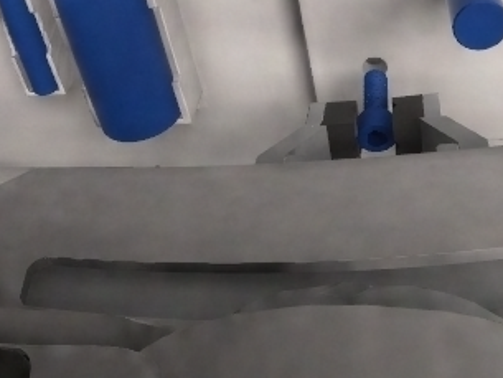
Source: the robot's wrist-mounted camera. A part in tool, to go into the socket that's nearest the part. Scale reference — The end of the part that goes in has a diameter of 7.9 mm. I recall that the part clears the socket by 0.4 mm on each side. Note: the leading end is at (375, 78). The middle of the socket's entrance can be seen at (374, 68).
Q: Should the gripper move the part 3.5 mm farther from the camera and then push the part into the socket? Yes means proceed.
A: No. Swing the part's back end 7.1° closer to the camera, pivoting on its leading end. Then make that move, and slide it straight in.
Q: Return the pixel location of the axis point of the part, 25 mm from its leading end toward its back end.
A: (376, 132)
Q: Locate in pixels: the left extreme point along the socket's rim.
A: (362, 68)
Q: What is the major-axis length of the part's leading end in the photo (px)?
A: 24 px
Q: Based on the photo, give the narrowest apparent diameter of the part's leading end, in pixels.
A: 18 px
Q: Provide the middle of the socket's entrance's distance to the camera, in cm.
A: 22.8 cm
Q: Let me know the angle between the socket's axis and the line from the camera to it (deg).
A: 33.8°
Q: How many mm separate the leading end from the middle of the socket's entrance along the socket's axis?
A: 11.4 mm
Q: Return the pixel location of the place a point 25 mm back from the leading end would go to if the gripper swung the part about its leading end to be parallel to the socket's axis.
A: (376, 125)
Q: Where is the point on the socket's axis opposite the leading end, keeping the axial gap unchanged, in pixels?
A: (374, 86)
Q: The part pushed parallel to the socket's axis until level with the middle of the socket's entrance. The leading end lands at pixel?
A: (375, 59)
